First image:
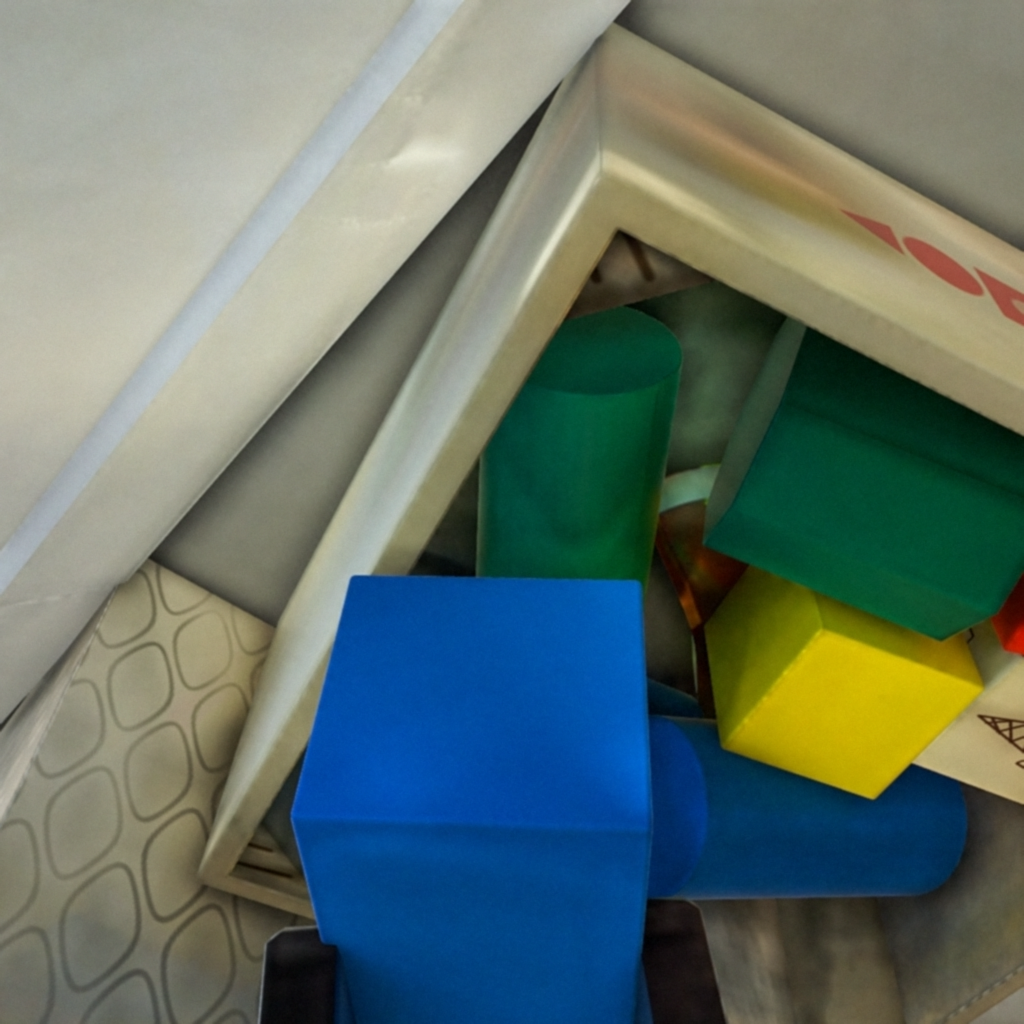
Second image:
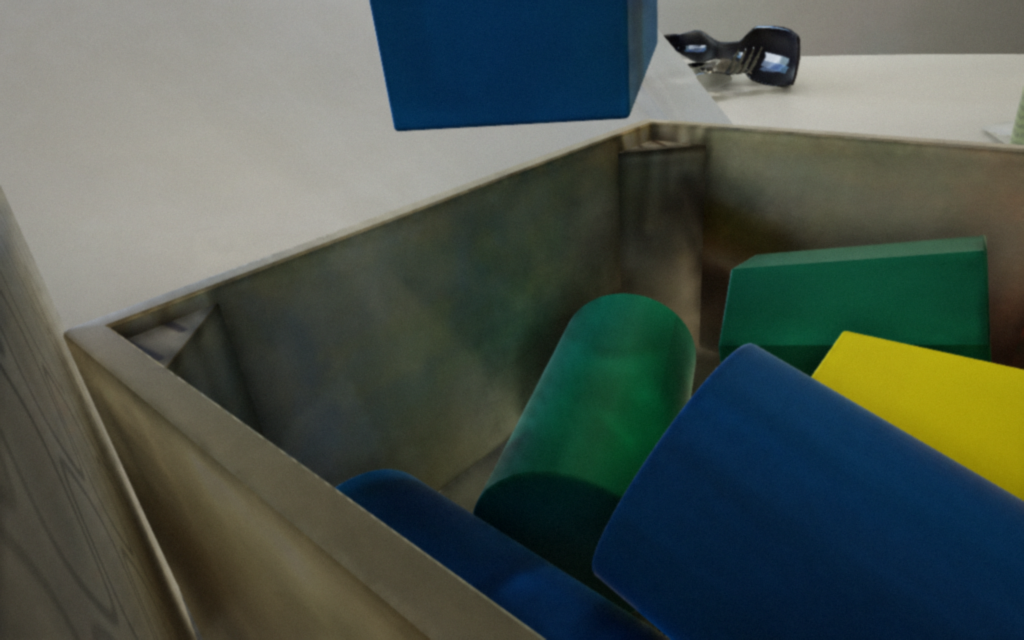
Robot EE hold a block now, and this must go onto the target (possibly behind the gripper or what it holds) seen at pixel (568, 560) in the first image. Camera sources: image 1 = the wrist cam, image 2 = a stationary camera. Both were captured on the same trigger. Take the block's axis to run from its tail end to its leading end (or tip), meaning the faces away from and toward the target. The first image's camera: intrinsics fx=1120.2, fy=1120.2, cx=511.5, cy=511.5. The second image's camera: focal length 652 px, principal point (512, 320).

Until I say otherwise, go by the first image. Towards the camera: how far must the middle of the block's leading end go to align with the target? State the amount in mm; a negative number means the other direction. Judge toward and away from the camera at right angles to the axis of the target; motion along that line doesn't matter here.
-8
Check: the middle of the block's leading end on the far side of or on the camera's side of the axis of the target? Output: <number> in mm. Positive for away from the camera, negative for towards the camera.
-8
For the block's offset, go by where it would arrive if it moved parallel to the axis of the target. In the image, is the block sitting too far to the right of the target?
No
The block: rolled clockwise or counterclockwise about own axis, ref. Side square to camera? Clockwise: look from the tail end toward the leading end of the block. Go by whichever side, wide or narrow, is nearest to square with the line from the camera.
counterclockwise
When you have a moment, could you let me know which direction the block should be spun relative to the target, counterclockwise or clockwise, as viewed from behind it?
Clockwise
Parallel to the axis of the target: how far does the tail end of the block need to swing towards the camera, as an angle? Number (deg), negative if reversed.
2
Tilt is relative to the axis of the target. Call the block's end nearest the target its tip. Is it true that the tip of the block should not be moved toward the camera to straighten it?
Yes
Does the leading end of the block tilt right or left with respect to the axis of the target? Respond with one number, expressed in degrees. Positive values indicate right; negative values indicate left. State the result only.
1
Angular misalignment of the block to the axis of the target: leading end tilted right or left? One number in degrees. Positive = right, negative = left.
1
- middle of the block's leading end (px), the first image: (503, 762)
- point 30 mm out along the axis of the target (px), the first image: (567, 706)
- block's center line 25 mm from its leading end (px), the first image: (487, 967)
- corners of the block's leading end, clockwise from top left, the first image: (349, 572), (642, 577), (620, 907), (401, 899)
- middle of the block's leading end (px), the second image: (552, 79)
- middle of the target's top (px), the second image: (600, 363)
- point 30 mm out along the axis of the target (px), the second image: (595, 197)
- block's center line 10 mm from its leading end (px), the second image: (546, 9)
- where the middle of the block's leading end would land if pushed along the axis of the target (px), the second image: (566, 339)
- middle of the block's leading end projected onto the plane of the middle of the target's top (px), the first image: (518, 518)
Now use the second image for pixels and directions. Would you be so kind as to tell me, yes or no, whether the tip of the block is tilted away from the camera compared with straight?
Yes
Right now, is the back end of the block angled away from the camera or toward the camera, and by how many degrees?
Toward the camera, 2 degrees
